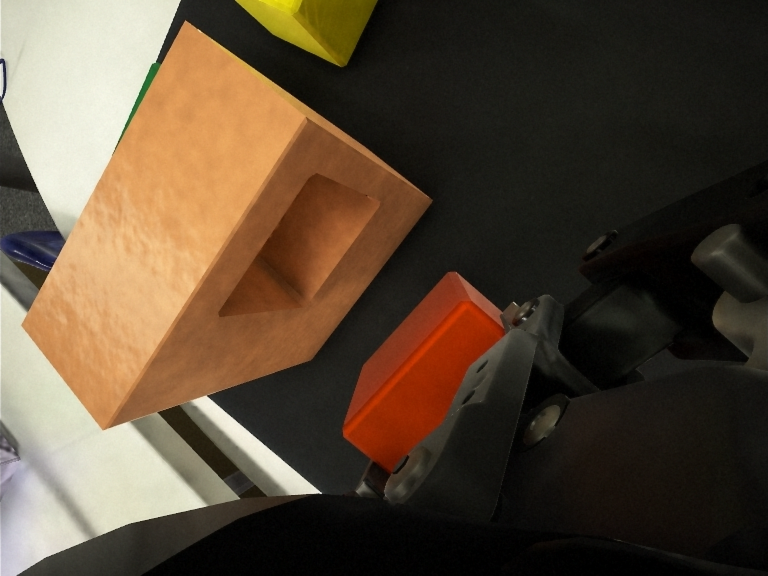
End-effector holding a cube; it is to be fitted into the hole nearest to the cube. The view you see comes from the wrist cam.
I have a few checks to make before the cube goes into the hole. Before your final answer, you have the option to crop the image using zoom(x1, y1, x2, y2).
zoom(90, 120, 490, 520)
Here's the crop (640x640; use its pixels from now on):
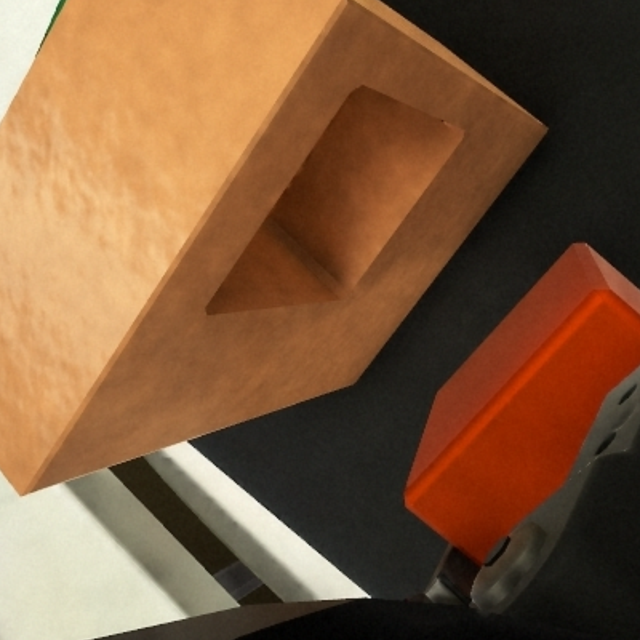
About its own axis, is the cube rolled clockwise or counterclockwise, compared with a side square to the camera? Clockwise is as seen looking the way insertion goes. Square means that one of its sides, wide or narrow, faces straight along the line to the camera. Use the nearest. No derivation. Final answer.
Counterclockwise
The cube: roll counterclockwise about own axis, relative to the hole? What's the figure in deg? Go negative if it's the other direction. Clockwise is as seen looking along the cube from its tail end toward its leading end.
-3
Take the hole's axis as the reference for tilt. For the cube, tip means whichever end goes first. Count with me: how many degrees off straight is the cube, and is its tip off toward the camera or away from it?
19 degrees, toward the camera.
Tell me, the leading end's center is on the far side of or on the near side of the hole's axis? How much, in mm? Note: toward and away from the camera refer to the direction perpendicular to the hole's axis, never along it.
2.2 mm to the far side
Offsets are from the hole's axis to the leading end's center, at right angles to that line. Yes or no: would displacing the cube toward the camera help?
Yes
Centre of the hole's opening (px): [349, 212]
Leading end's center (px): [499, 351]
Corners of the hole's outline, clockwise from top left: [357, 82], [467, 131], [345, 299], [199, 316]
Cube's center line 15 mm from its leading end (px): [558, 401]
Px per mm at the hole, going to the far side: 2.1
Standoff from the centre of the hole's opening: 41.3 mm
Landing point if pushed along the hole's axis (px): [352, 216]
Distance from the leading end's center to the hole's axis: 2.2 mm
